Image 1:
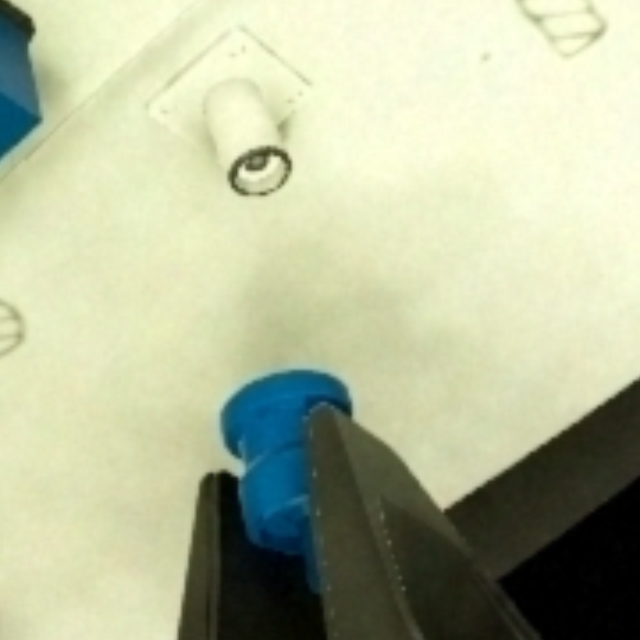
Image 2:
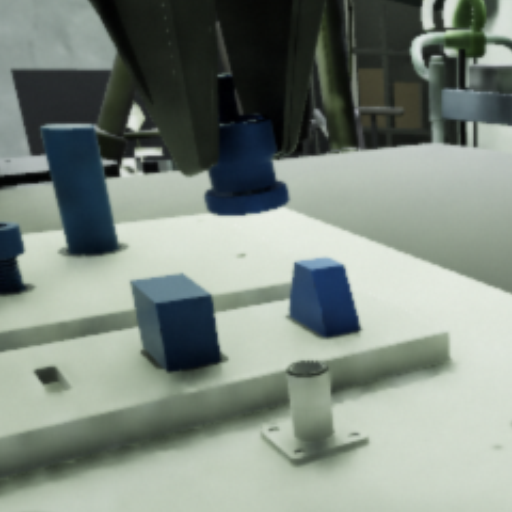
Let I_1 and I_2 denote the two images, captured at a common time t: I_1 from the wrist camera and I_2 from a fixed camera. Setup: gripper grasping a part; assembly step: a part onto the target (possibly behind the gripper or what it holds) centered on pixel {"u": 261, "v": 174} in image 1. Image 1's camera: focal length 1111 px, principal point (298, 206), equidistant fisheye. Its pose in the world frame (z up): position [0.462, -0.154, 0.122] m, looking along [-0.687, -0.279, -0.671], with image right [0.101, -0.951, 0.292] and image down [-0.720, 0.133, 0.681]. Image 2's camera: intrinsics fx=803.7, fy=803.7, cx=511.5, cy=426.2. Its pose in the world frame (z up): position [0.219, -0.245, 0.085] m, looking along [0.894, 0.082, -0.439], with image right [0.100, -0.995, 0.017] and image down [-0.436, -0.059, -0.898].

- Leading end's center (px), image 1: (283, 405)
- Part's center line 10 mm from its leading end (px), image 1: (302, 484)
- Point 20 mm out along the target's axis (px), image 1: (308, 289)
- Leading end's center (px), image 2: (249, 206)
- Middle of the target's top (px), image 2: (307, 366)
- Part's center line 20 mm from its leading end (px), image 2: (223, 88)
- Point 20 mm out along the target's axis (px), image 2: (297, 270)
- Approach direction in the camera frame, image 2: [-0.02, 0.90, 0.44]
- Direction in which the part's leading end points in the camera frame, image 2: [0.06, 0.88, 0.48]
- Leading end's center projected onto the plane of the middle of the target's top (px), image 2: (269, 372)
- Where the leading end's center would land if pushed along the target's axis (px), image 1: (211, 202)
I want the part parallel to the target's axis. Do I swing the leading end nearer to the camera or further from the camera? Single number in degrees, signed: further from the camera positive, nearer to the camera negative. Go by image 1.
1
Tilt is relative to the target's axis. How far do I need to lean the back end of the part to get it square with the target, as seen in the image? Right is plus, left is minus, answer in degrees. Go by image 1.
5°
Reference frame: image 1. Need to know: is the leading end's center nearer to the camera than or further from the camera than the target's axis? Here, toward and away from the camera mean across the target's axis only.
Further
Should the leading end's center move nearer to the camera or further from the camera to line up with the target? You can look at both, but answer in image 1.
Nearer
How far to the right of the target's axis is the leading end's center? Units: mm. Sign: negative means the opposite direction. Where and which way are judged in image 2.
-7.4
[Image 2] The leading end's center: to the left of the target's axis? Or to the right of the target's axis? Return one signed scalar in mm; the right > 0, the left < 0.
-7.4
